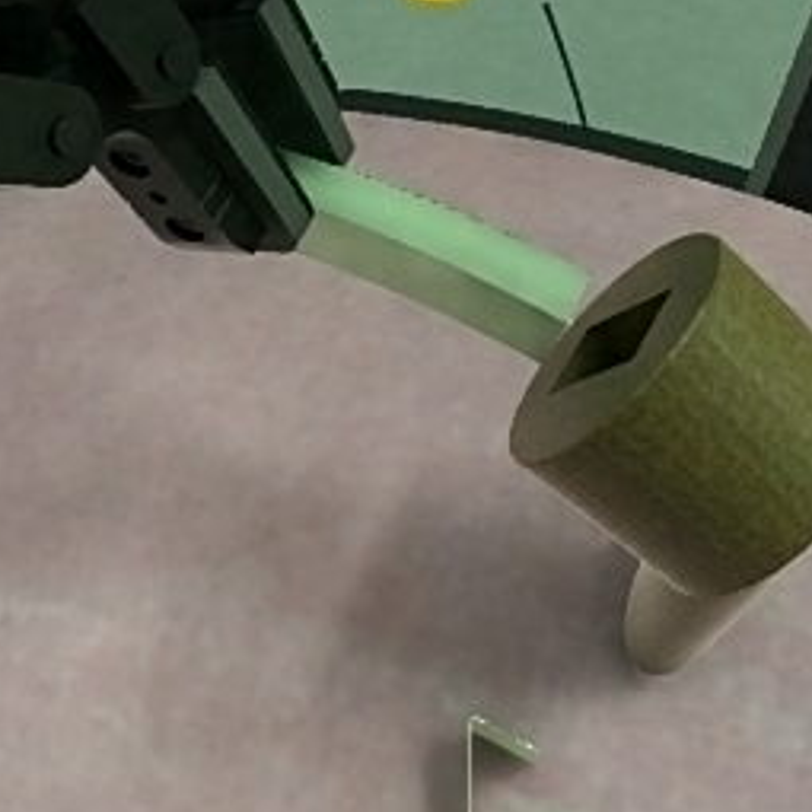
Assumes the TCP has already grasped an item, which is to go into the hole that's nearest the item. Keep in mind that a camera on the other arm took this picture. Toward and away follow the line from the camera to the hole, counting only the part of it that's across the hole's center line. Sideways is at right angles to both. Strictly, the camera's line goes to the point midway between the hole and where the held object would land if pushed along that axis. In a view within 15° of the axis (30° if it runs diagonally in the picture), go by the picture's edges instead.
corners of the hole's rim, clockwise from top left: (587, 328), (673, 286), (632, 359), (547, 395)
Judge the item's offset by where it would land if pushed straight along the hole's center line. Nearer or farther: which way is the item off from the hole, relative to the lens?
Farther
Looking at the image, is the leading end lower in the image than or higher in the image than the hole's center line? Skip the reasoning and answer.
lower
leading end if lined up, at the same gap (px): (580, 319)
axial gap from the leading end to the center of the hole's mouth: 5.9 mm
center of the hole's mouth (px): (608, 342)
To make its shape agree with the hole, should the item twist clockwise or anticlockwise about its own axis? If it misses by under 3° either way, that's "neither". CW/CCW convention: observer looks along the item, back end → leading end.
anticlockwise
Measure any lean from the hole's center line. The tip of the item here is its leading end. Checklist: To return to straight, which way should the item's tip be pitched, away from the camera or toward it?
The tip should be pitched 11.0° away from the camera.
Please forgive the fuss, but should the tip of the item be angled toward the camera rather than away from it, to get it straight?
No
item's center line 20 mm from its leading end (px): (451, 270)
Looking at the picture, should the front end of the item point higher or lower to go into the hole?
lower
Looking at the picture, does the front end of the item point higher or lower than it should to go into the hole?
higher
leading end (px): (565, 321)
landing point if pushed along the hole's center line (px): (592, 343)
